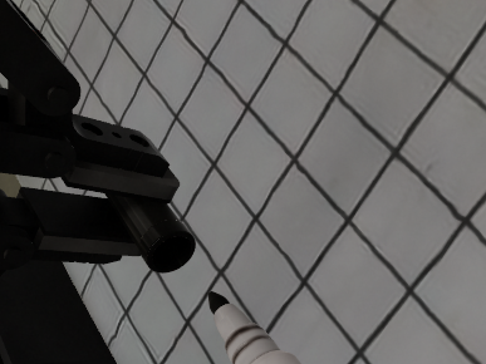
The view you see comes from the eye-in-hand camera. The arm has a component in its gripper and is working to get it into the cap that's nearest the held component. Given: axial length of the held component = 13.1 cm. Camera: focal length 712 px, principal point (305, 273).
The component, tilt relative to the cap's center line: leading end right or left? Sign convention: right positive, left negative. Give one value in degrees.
0
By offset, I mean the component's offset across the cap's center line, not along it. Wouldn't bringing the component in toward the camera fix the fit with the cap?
No
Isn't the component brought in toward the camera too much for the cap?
Yes
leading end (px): (210, 293)
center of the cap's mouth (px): (172, 253)
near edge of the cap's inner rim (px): (163, 241)
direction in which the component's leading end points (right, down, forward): [-0.54, -0.64, 0.55]
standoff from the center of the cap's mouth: 25.5 mm
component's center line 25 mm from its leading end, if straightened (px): (256, 357)
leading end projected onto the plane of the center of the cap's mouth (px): (170, 236)
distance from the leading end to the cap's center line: 7.3 mm
